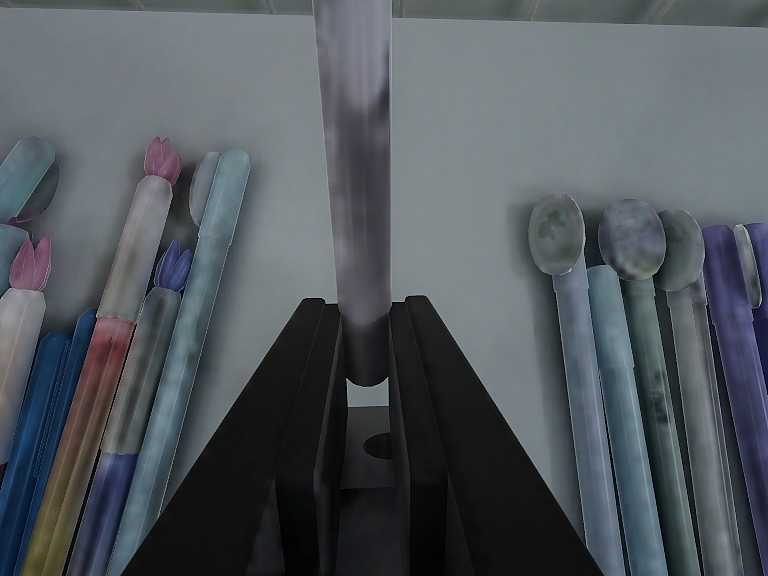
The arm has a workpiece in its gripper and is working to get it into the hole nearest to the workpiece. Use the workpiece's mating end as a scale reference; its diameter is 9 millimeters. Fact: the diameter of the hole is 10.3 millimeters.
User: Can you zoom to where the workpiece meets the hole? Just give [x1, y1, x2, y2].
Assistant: [210, 200, 560, 550]
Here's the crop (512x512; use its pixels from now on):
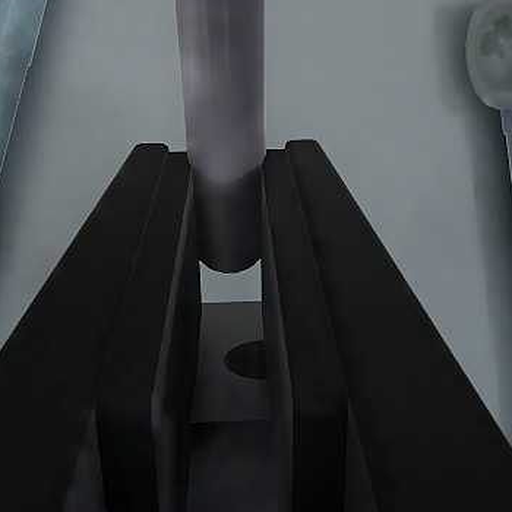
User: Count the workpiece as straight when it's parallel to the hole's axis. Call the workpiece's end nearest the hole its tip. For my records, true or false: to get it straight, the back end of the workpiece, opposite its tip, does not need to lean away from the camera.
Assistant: False
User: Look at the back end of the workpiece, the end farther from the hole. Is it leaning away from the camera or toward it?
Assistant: Toward it
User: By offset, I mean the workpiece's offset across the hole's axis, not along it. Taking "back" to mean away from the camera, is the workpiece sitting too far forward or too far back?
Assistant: too far back
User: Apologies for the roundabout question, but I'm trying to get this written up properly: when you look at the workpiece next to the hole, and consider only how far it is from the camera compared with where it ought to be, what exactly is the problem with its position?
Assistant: It's too far from the camera
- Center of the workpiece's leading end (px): x=230, y=254
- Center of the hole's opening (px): x=267, y=358
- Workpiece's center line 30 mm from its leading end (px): x=220, y=25
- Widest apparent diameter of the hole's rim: 89 px
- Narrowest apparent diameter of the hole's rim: 40 px
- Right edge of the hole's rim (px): x=312, y=356
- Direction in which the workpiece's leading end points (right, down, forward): [0.01, 0.88, 0.48]
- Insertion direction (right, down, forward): [0.03, 1.00, 0.07]
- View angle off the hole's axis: 65°
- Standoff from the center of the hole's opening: 0.0103 m
